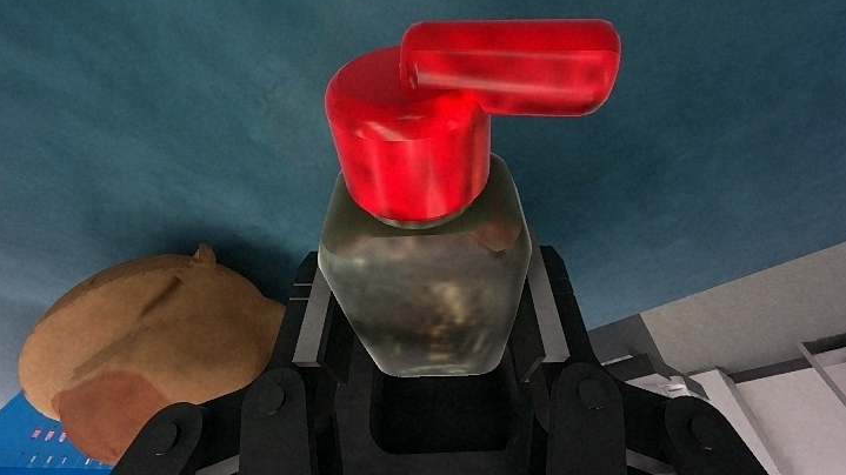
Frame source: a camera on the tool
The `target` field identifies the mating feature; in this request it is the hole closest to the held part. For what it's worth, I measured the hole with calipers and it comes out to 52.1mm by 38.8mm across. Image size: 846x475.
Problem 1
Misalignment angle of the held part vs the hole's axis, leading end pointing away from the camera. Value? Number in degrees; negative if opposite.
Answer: +1

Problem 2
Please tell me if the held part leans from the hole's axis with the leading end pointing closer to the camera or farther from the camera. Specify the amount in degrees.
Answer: farther, 1 deg

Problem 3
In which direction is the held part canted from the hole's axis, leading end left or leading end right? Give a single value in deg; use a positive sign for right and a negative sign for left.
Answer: +4

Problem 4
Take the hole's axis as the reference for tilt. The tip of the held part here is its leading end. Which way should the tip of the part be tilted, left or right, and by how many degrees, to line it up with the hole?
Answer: Left, 4 degrees

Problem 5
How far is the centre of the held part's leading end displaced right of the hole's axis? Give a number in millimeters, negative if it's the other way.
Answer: -3.4

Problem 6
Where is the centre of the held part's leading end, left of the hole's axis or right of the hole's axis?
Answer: left

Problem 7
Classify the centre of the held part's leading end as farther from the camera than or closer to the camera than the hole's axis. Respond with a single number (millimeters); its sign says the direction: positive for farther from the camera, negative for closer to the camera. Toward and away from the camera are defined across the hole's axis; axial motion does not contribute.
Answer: +17.6

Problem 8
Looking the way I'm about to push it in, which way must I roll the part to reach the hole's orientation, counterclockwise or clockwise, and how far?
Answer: Counterclockwise, 2°.

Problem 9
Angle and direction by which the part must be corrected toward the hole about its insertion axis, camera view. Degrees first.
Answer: 2° counterclockwise
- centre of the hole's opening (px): [444, 386]
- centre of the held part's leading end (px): [437, 332]
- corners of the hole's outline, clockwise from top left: [375, 336], [506, 331], [529, 449], [365, 456]
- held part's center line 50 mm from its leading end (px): [428, 257]
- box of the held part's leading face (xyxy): [381, 293, 495, 377]
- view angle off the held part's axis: 23 deg
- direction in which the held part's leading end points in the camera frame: [0.07, 0.66, 0.75]
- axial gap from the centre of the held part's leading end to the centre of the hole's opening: 5.2 mm
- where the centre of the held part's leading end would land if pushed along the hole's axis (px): [437, 337]
